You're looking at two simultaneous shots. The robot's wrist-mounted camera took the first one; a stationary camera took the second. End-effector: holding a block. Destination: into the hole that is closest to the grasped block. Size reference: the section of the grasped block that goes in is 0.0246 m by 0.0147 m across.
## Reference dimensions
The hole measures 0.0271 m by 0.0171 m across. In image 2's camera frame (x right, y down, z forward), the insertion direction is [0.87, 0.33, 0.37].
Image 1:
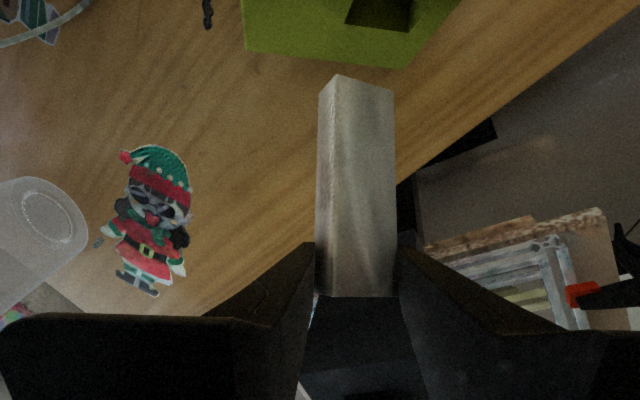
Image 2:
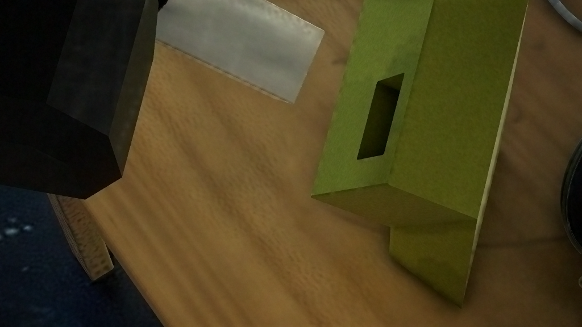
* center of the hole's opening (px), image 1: (385, 14)
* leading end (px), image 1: (355, 91)
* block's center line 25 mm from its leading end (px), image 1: (355, 153)
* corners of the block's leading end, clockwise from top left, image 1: (335, 72), (394, 90), (372, 107), (318, 93)
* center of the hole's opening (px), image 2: (380, 116)
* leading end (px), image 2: (299, 65)
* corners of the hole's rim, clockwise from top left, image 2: (377, 81), (405, 71), (383, 154), (356, 160)
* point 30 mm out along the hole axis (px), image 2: (296, 81)
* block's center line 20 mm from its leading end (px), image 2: (246, 39)
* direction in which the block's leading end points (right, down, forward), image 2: [0.81, 0.36, 0.46]
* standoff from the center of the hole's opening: 27.0 mm
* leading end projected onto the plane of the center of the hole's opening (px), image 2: (372, 96)
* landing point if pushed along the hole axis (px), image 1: (356, 25)
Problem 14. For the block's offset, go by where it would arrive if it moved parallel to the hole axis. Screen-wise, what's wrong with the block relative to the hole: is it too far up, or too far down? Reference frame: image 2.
It's too far up on the screen.
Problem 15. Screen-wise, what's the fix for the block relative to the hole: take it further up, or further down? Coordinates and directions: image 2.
Take it further down on the screen.
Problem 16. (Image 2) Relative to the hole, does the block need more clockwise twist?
No.
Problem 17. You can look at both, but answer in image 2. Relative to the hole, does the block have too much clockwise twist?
Yes.
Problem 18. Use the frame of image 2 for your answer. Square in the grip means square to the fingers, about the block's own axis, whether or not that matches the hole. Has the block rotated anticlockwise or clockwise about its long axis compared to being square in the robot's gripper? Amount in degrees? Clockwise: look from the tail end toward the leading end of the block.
25.1° clockwise
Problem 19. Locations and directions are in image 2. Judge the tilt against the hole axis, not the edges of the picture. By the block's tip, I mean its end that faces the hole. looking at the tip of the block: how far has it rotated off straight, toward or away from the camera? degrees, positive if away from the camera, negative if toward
+5.5°
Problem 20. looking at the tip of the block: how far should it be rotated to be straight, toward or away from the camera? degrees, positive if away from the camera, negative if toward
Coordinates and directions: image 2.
-5.5°
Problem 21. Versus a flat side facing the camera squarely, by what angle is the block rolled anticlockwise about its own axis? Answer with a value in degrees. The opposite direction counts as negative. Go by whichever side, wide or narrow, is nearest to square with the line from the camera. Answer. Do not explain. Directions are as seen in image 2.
6.8
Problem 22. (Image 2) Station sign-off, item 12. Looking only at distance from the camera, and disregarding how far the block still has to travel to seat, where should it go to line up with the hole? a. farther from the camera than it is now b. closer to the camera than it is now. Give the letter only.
b
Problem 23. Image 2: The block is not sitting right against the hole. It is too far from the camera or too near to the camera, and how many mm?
Too far from the camera, by 10.9 mm.
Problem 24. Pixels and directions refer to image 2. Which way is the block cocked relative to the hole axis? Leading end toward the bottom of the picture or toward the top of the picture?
down
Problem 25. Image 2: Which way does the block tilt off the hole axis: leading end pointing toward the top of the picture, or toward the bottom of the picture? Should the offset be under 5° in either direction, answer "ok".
ok
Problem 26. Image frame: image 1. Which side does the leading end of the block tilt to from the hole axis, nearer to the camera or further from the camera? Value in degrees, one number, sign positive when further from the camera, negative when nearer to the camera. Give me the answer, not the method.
6.2
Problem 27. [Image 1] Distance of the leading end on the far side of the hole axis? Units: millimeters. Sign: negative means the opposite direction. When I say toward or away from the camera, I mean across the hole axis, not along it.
5.7
